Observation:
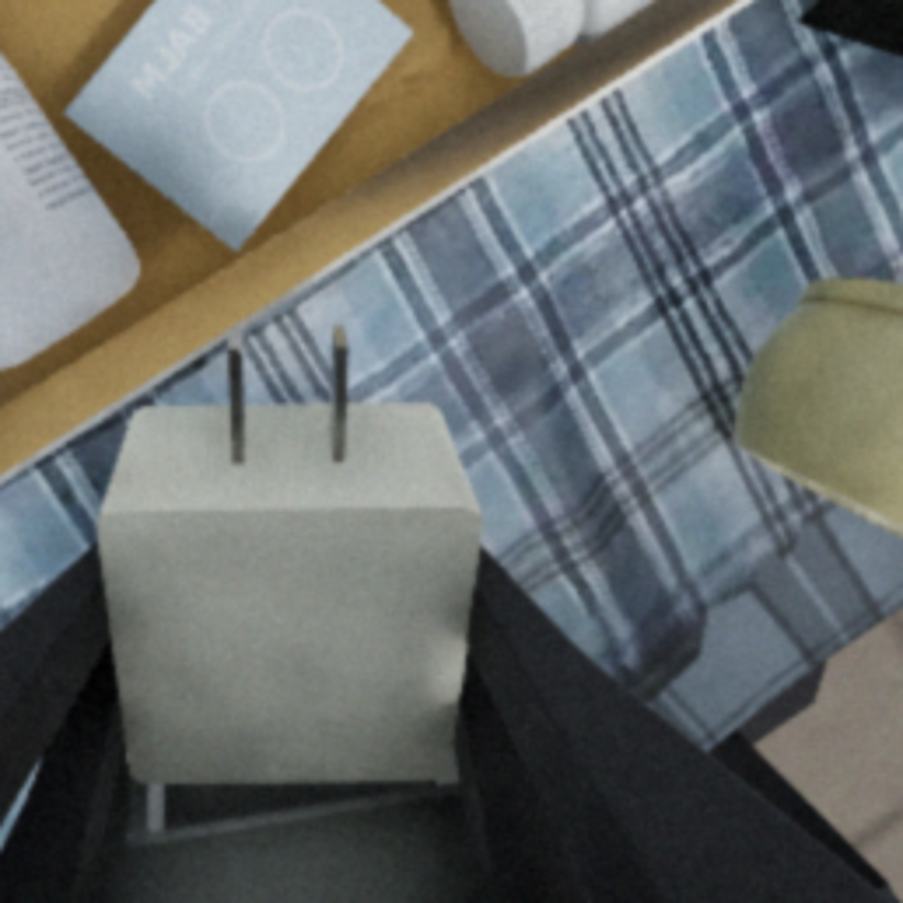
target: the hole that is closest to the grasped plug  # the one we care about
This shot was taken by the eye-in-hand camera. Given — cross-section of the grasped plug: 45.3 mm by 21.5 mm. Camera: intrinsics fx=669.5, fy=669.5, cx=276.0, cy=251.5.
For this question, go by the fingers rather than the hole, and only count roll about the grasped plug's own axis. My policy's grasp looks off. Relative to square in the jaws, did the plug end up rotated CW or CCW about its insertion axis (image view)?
CCW

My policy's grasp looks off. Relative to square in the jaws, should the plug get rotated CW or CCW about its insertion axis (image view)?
CW

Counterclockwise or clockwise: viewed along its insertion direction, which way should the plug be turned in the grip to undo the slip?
It should be turned clockwise in the grip.

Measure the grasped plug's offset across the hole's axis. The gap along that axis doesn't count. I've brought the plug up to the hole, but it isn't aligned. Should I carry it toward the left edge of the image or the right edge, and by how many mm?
The right edge, 2.0 mm

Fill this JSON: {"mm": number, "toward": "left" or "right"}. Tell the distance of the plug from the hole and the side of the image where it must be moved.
{"mm": 2.0, "toward": "right"}

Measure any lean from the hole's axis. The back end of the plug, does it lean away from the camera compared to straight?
Yes

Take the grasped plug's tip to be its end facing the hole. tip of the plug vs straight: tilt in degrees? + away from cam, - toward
-4°

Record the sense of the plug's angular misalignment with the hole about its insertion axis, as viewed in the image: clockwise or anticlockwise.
clockwise

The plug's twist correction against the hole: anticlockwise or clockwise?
The twist correction is anticlockwise.
